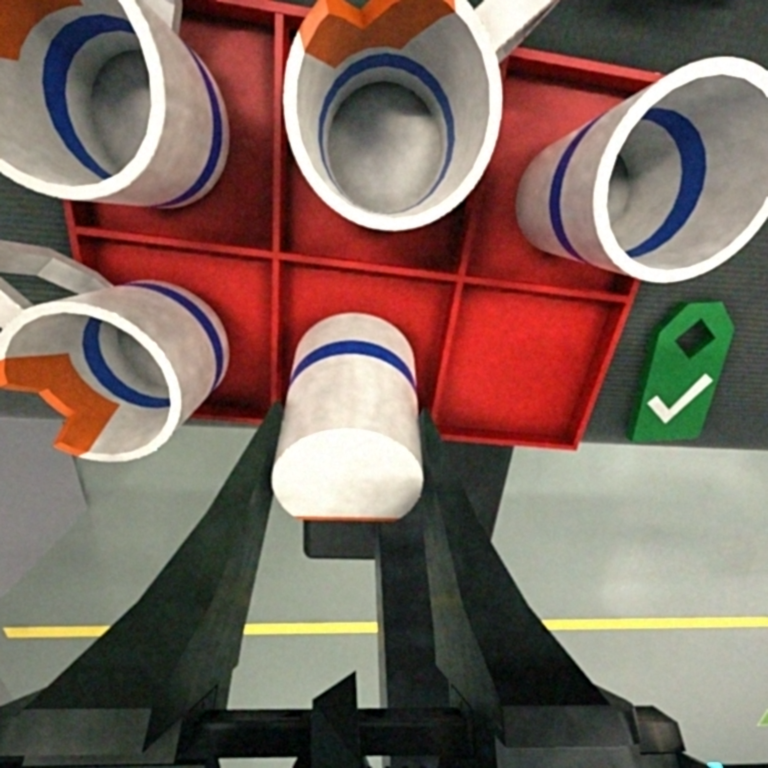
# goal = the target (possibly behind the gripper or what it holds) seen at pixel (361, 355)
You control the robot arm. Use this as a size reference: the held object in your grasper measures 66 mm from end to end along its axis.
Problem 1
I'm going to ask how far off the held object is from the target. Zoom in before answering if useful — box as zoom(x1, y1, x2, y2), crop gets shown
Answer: zoom(170, 190, 510, 530)
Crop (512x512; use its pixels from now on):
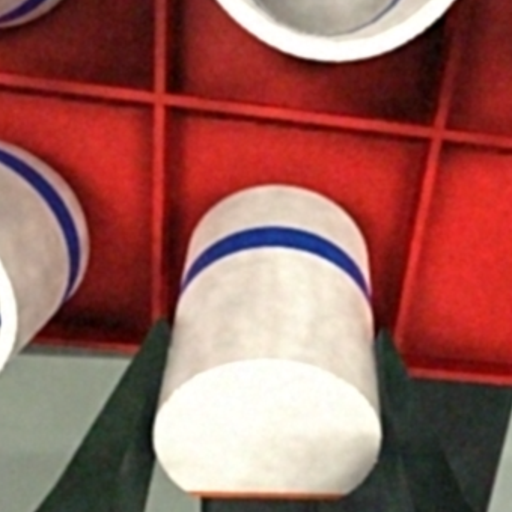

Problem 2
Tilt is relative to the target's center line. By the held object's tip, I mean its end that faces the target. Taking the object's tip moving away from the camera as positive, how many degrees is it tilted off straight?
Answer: -11°

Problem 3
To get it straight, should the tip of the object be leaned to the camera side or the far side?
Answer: Lean it 11° to the far side.

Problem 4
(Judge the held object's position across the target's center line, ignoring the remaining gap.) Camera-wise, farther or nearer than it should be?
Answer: Farther

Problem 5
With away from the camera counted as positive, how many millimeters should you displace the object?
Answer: -3.0 mm

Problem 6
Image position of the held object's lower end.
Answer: (278, 268)

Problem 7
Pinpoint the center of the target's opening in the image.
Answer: (287, 249)

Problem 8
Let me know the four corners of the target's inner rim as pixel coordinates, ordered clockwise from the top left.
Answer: (163, 103), (433, 137), (388, 367), (159, 347)

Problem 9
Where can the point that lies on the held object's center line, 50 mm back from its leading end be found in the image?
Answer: (271, 389)

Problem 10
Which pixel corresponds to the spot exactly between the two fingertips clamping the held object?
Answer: (274, 333)

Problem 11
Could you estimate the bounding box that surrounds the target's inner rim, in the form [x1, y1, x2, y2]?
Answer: [159, 103, 433, 367]

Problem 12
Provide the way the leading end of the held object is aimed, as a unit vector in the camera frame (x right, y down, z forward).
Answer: [-0.03, -0.56, 0.83]

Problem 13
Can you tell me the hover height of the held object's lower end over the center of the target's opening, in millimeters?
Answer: 9.1 mm

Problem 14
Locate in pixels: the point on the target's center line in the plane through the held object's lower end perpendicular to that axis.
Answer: (287, 259)

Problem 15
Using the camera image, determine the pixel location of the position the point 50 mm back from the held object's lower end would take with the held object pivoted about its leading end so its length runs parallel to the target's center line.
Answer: (273, 351)

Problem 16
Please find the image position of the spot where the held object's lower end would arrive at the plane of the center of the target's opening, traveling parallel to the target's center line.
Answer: (279, 258)
